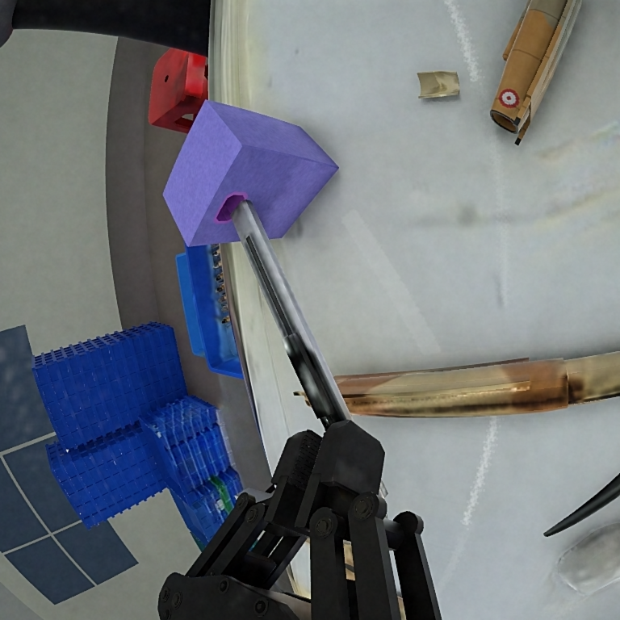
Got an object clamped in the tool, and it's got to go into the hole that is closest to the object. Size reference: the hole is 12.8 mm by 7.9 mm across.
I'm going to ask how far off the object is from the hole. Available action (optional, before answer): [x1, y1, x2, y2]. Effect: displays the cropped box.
[200, 130, 320, 250]
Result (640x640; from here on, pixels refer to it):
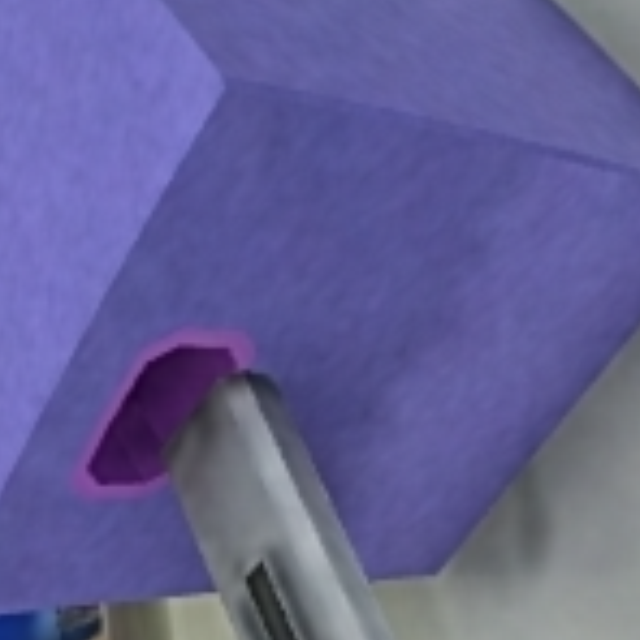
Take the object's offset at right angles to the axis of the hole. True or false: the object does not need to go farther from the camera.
True
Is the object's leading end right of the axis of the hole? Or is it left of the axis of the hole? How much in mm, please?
3 mm right
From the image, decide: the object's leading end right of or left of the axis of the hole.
right
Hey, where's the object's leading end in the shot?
(217, 419)
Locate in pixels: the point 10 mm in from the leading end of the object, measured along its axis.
(266, 533)
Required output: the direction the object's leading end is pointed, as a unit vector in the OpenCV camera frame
[-0.42, -0.89, 0.19]
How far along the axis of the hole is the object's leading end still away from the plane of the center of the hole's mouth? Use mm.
1 mm
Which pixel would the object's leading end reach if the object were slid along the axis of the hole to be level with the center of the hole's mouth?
(212, 413)
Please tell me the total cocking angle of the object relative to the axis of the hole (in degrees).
8
